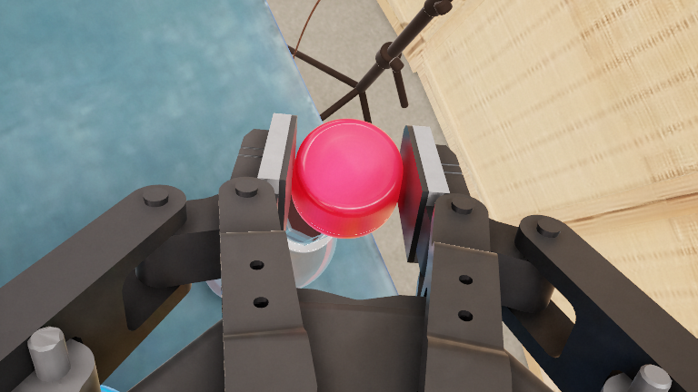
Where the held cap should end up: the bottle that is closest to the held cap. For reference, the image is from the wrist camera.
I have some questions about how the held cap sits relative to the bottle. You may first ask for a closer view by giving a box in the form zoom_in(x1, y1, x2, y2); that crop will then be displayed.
zoom_in(200, 40, 460, 300)
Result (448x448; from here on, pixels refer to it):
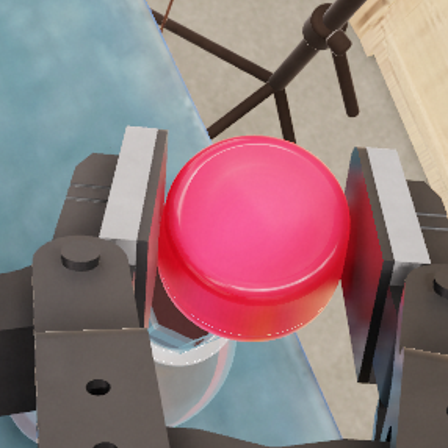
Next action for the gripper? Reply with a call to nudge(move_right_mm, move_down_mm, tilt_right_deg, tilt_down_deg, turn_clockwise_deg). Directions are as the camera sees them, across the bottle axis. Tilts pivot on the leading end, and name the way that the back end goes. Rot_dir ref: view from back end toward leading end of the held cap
nudge(5.3, -5.3, 12, 10, 0)
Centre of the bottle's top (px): (194, 289)
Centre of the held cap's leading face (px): (249, 254)
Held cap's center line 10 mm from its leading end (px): (254, 231)
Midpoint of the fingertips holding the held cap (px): (255, 205)
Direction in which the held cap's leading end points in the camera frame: [-0.09, 0.37, 0.92]
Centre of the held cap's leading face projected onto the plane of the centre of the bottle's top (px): (171, 311)
